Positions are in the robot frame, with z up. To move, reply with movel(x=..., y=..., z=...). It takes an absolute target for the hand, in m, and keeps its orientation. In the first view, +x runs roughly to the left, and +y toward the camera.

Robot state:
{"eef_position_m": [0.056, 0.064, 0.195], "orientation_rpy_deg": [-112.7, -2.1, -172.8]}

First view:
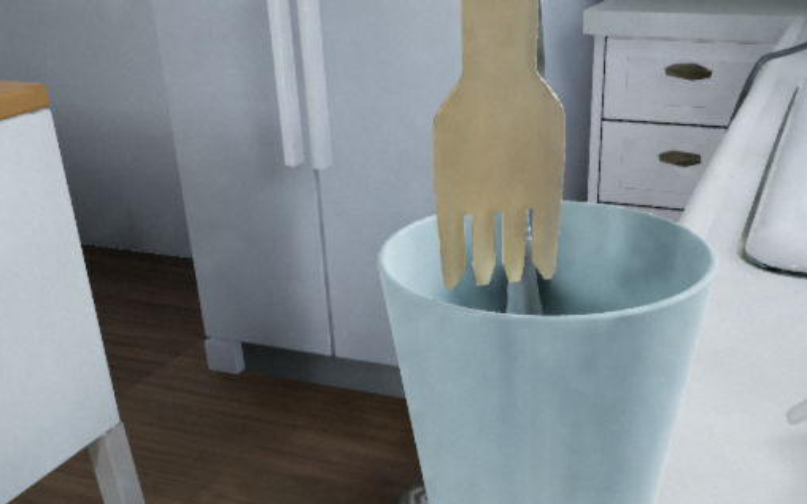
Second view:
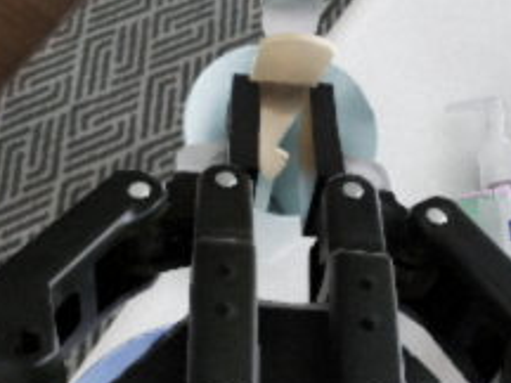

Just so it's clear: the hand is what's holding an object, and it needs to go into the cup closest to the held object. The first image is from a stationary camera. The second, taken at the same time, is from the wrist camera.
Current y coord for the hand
0.064 m
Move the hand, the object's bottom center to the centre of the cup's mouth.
movel(x=0.042, y=0.035, z=0.192)
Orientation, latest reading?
[-112.7, -2.1, -172.8]
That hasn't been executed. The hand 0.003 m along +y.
movel(x=0.056, y=0.067, z=0.195)
